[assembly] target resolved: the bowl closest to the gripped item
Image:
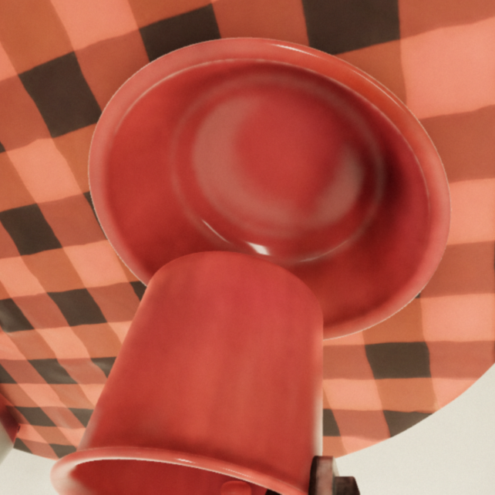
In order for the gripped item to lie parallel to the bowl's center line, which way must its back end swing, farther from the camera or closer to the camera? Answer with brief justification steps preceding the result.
If it were straight, the gripped item would be seen about 51° from end-on
It's seen about 55° from end-on
Its back end leans 55 - 51 = 4° farther from the camera, so its leading end points closer to the camera
Answer: closer
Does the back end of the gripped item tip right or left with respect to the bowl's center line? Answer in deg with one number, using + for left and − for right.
-5
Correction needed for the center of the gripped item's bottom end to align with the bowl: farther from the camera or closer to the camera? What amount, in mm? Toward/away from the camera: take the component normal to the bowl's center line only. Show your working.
Leading end at [234, 308], bowl at [255, 225]
Gap along the axis ≈ 21.9 mm
Pushed straight in, it lands at [245, 274]
Its miss has a component of 50.2 px farther from the camera
Scale that way ≈ 1.54 px/mm
Offset = 50.2 / 1.54 = 32.6 mm
Answer: 32.6 mm closer
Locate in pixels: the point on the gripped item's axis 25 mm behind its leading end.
[223, 358]
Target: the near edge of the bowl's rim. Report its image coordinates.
[308, 64]
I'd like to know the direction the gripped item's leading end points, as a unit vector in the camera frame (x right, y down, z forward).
[0.14, -0.64, 0.76]
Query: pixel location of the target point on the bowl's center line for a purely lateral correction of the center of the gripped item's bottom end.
[244, 257]
